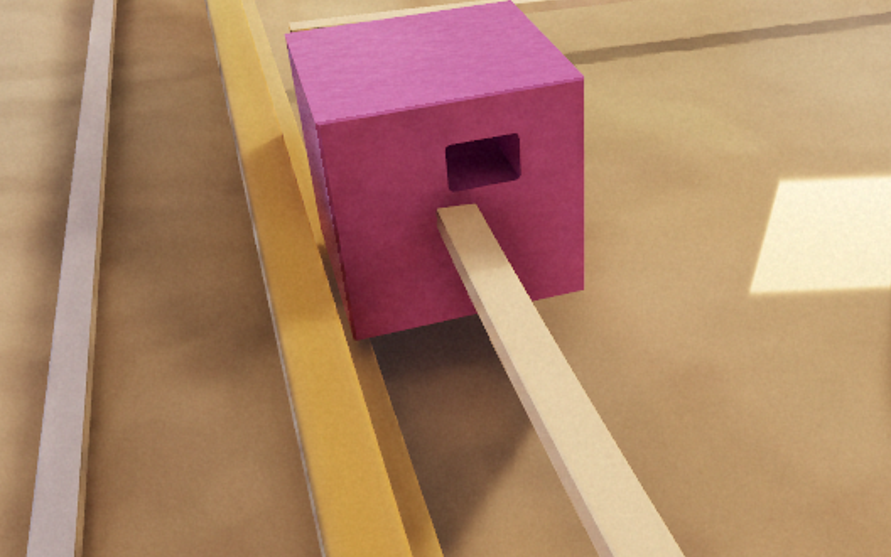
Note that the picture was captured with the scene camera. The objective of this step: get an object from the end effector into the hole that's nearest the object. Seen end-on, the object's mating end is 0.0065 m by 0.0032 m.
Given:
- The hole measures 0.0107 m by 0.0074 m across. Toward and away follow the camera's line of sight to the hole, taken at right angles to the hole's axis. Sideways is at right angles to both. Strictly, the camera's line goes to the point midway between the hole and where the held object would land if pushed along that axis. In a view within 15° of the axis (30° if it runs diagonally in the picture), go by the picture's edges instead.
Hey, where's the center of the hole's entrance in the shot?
(483, 162)
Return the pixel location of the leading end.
(456, 215)
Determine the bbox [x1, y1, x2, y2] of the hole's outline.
[444, 132, 521, 193]
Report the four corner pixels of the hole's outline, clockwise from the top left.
(444, 145), (519, 132), (521, 179), (448, 193)
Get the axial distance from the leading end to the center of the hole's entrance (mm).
2 mm
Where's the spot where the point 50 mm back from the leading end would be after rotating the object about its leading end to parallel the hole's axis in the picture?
(583, 456)
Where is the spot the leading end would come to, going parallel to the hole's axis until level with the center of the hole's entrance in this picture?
(453, 209)
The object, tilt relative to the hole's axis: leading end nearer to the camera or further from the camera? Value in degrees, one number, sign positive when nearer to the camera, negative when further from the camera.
-2
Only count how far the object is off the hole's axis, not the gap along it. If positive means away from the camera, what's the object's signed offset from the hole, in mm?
+4 mm
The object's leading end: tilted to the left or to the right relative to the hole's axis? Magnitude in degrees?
Left, 2°
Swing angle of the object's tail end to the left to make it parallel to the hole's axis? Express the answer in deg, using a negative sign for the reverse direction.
2
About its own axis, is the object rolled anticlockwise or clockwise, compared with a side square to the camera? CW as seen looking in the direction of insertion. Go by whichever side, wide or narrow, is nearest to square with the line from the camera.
Clockwise
